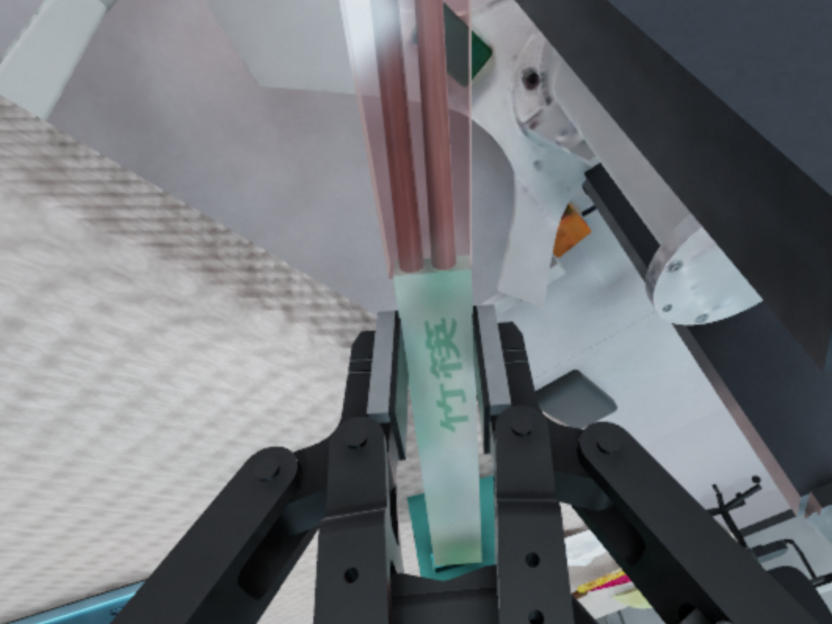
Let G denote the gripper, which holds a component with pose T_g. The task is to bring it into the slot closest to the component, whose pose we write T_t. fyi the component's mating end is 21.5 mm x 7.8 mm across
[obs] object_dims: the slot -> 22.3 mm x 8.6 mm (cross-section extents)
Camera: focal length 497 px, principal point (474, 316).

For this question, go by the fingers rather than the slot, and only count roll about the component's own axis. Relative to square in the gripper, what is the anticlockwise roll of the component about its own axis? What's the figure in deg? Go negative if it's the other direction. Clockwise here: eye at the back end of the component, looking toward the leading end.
0.2
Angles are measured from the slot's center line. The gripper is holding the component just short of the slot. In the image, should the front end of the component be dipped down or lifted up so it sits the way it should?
up
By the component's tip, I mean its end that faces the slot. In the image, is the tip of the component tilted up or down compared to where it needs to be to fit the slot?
down
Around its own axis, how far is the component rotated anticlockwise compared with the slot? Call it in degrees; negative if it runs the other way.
-9.9
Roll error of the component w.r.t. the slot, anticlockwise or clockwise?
clockwise
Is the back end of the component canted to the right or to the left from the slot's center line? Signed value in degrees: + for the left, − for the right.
1.4
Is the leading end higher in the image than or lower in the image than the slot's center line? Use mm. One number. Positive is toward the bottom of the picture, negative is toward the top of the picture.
0.1
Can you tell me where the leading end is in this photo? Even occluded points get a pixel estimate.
(458, 555)
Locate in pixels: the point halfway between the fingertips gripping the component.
(438, 345)
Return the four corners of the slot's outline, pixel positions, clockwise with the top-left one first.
(430, 554), (476, 541), (481, 560), (434, 573)
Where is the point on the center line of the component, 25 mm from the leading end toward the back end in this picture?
(455, 527)
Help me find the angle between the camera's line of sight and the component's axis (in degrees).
26.8
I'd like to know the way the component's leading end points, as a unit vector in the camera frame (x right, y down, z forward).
[0.02, 0.79, 0.61]
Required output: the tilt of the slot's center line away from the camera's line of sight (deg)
13.5
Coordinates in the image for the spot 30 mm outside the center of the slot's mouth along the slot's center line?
(453, 538)
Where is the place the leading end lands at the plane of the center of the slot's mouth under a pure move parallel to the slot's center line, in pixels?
(458, 557)
